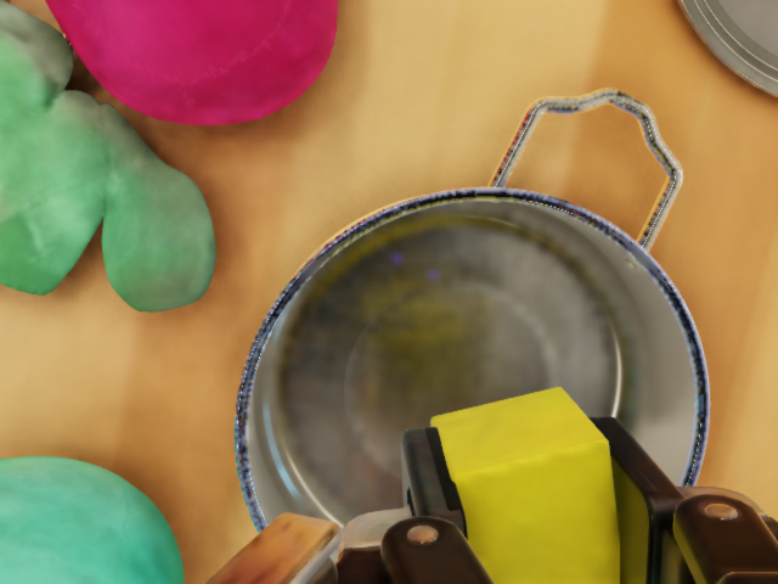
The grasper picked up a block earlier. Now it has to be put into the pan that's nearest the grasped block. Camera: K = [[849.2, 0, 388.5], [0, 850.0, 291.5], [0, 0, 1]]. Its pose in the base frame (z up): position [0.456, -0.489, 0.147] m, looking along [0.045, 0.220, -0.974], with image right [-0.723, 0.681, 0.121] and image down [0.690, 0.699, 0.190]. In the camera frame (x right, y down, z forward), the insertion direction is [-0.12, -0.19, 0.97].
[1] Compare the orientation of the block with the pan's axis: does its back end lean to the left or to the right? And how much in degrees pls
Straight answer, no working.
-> 1° right
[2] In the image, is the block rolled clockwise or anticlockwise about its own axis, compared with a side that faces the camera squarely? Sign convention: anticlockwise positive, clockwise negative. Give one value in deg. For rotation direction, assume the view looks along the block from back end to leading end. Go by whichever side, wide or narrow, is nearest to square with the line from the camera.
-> -24
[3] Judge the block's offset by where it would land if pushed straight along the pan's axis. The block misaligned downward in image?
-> Yes
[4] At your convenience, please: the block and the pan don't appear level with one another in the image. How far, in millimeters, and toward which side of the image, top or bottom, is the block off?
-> Toward the bottom, 6.2 mm
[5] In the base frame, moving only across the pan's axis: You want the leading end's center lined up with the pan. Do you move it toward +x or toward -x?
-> -x
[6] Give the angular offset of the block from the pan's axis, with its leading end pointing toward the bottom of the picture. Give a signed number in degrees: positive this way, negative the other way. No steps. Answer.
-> 1
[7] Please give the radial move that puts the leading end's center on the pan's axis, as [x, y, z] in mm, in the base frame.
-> [-1.0, -7.5, 0.0]
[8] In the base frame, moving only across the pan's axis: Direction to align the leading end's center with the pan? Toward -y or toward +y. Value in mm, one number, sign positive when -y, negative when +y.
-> 7.5
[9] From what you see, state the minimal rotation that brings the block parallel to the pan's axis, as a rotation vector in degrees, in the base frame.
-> [0, 1, 0]
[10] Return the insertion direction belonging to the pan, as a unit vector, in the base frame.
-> [0.00, 0.00, -1.00]
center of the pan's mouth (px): (480, 431)
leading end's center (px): (505, 466)
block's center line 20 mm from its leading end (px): (535, 509)
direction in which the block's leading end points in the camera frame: [-0.13, -0.18, 0.98]
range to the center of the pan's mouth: 17.6 cm
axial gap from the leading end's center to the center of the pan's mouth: 4.0 mm
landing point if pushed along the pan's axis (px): (500, 459)
